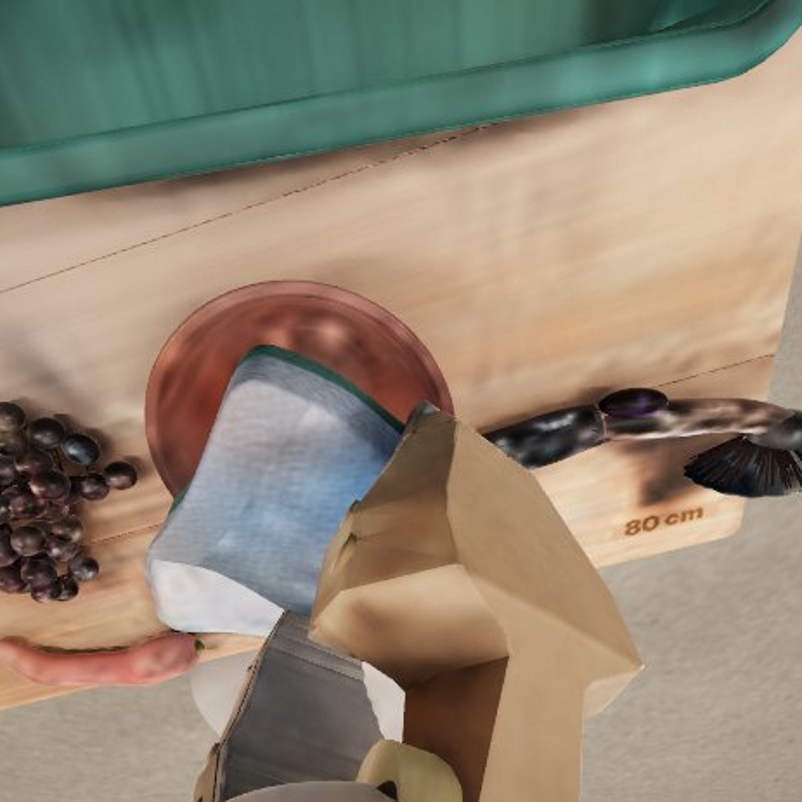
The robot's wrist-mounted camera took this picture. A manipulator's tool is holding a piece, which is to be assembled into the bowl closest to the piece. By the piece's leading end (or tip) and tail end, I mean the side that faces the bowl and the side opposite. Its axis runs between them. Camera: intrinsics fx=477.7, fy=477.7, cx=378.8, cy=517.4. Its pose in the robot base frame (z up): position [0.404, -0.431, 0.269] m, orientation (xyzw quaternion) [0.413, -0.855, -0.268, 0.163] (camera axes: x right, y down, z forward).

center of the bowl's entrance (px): [305, 452]
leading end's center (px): [372, 503]
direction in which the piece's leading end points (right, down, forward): [-0.08, -0.61, 0.79]
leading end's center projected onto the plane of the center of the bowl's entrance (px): [365, 419]
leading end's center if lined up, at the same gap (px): [293, 543]
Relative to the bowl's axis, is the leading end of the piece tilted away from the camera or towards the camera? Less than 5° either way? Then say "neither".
neither
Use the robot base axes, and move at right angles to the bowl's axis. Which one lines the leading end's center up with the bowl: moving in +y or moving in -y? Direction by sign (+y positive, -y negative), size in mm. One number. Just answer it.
33.6
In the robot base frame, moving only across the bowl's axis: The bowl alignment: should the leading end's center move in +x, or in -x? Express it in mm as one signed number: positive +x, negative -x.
4.5
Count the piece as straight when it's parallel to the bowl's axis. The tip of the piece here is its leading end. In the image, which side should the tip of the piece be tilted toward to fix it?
Right
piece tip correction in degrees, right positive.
1.6
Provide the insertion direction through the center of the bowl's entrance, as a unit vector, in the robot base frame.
[0.00, 0.00, -1.00]
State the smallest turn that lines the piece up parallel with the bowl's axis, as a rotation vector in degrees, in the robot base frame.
[-1, 2, 0]
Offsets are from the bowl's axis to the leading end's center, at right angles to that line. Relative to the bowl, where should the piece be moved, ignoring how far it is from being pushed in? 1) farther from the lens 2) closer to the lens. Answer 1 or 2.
1
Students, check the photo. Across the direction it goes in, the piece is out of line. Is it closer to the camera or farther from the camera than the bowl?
Closer
